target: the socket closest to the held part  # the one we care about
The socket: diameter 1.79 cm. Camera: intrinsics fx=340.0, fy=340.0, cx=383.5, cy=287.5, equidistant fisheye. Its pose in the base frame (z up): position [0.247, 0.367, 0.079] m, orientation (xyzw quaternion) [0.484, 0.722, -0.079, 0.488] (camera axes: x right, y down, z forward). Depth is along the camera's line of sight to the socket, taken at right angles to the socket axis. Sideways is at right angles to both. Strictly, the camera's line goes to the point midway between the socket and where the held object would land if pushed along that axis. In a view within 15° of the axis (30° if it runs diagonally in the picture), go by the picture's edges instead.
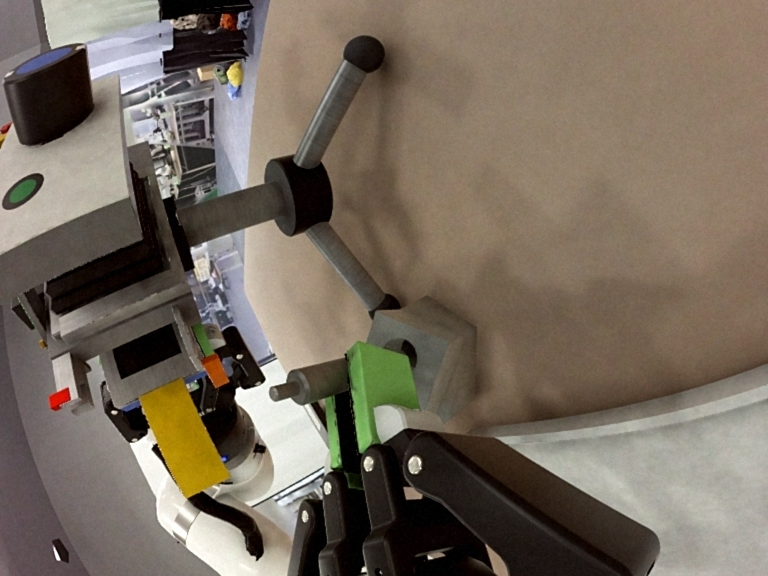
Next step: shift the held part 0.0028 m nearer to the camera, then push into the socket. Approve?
Not yet. That move goes the wrong way. Swing the held part's tail end 9° nearer to the camera, pivoting on its leading end. Shift the held part 0.0028 m further from the camera. Then slide it straight in.
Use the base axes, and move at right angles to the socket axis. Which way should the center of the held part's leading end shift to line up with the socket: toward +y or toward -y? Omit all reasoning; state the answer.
-y
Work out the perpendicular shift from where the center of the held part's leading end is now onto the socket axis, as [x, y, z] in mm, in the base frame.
[1.7, -1.6, 1.6]
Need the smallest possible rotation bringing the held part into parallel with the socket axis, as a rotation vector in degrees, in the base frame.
[-5, -7, -2]
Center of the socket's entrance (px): [399, 357]
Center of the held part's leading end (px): [402, 356]
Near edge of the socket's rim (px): [416, 351]
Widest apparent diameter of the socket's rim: 39 px
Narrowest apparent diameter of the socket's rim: 35 px
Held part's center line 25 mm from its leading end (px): [366, 367]
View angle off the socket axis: 27°
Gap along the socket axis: 0.0018 m
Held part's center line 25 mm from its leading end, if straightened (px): [374, 365]
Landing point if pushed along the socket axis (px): [404, 355]
